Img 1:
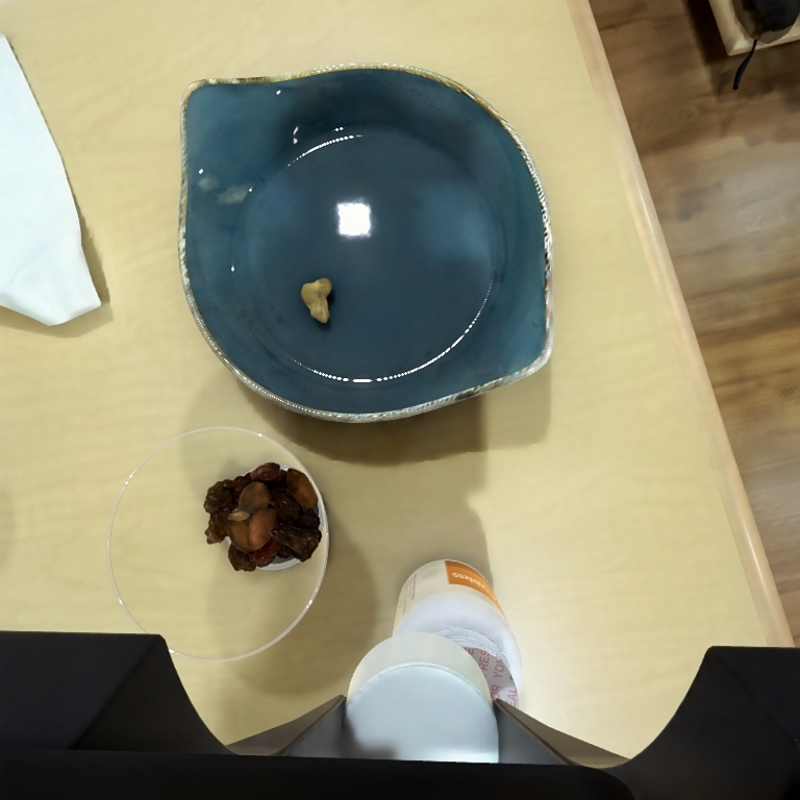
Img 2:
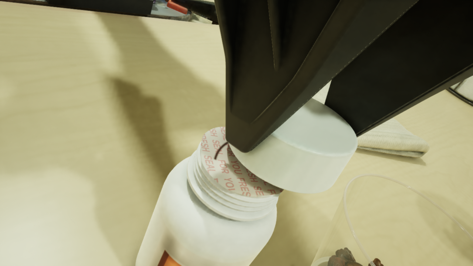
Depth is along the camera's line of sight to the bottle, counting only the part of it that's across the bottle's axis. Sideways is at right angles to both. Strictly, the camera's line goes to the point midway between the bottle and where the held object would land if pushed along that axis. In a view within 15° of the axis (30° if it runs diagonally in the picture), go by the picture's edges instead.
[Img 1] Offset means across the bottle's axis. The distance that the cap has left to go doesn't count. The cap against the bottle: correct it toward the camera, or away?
away
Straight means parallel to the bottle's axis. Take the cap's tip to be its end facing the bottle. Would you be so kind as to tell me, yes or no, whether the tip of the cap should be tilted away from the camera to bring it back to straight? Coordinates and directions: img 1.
Yes
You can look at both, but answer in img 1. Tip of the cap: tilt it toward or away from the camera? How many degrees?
Away, 5.3°
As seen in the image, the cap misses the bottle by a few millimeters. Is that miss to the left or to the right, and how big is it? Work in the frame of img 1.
To the left, 12.7 mm
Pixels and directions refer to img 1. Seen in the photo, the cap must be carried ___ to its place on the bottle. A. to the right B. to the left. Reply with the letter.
A
